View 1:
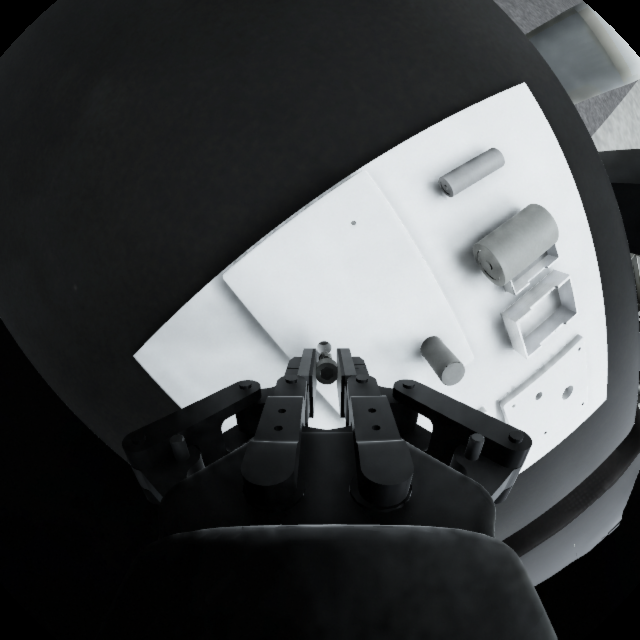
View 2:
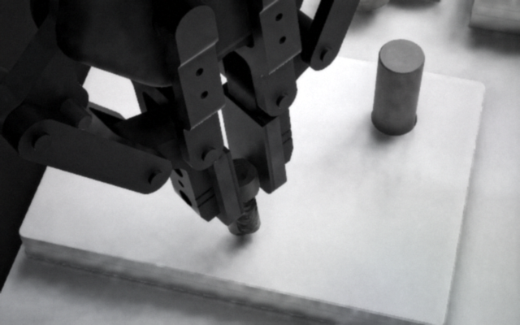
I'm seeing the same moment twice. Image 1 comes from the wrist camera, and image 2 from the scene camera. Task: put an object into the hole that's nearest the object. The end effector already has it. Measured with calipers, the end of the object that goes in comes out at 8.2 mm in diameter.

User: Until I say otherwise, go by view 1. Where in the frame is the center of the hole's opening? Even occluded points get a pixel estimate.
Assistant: [324, 347]

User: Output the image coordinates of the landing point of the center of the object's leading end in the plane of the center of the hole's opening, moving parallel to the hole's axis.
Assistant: [325, 354]

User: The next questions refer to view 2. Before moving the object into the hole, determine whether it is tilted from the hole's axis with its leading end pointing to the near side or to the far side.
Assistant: near side

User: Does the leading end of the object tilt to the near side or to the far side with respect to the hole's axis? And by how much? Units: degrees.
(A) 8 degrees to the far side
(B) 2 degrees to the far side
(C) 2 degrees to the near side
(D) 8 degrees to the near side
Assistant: D

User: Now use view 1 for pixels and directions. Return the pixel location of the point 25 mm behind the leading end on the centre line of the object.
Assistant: [326, 371]

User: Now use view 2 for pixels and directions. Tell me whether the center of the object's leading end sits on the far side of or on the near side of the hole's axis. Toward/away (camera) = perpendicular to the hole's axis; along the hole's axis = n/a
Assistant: near side

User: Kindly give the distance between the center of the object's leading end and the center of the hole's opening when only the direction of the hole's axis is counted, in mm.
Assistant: 4 mm

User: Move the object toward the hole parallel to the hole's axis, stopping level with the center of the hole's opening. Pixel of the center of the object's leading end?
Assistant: [249, 231]

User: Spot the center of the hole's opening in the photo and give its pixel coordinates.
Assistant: [239, 224]

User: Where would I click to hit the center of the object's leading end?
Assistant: [249, 225]

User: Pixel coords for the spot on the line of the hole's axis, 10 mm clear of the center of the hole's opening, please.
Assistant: [238, 209]

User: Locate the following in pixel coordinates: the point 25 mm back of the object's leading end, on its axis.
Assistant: [238, 179]

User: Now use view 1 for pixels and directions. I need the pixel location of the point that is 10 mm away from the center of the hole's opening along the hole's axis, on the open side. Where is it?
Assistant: [324, 355]

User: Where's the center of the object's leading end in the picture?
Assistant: [325, 357]

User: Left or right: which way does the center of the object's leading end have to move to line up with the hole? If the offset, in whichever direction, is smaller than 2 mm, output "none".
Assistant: none
